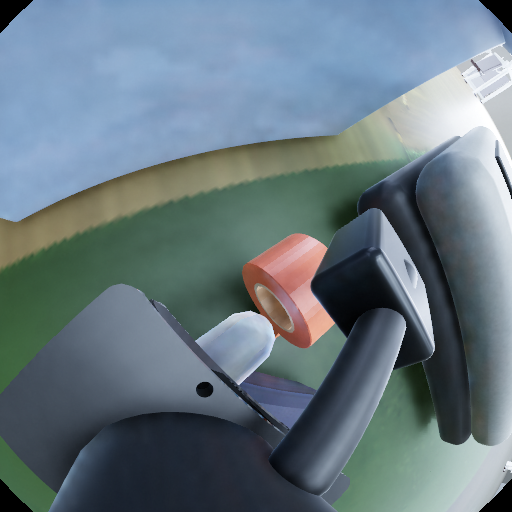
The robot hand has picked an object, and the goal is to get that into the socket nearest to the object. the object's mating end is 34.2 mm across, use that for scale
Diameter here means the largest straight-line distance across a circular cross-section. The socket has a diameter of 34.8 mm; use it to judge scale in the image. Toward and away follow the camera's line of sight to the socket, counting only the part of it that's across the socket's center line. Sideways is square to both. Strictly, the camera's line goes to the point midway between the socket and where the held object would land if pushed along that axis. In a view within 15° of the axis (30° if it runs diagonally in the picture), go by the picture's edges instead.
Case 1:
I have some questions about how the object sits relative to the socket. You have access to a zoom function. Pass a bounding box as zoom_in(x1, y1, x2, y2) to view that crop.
zoom_in(180, 230, 330, 380)
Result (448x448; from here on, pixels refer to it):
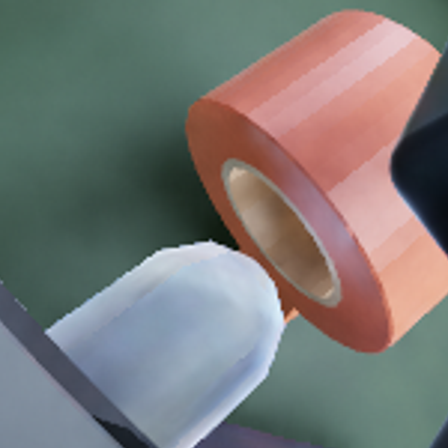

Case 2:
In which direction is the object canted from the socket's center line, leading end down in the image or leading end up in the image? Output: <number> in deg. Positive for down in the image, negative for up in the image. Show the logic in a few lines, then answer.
Leading end at (259, 273)
30 mm back along its center line: (149, 364)
If it were straight, that would be at (144, 357)
The difference has a component of 8.7 px down in the image
At about 4.91 px/mm, that's 8.7 / 4.91 = 1.8 mm
Its rear end leans asin(1.8 / 30) = 3° that way, so its leading end points up in the image
Answer: -3

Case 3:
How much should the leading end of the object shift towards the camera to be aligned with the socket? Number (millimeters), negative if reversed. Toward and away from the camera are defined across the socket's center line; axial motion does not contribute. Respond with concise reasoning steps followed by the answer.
Leading end at (259, 273), socket at (278, 234)
Gap along the axis ≈ 9.5 mm
Pushed straight in, it lands at (293, 247)
Its miss has a component of 3.7 px closer to the camera
Scale that way ≈ 1.39 px/mm
Offset = 3.7 / 1.39 = 2.7 mm
Answer: -2.7

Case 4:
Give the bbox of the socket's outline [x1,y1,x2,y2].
[229, 169, 332, 297]

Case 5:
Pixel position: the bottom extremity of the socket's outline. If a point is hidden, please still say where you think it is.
(328, 297)

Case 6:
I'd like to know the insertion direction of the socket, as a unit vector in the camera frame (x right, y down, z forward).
[0.78, -0.51, 0.36]

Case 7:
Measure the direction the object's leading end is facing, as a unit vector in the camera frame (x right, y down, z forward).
[0.75, -0.55, 0.37]

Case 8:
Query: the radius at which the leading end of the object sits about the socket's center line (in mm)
4.9 mm
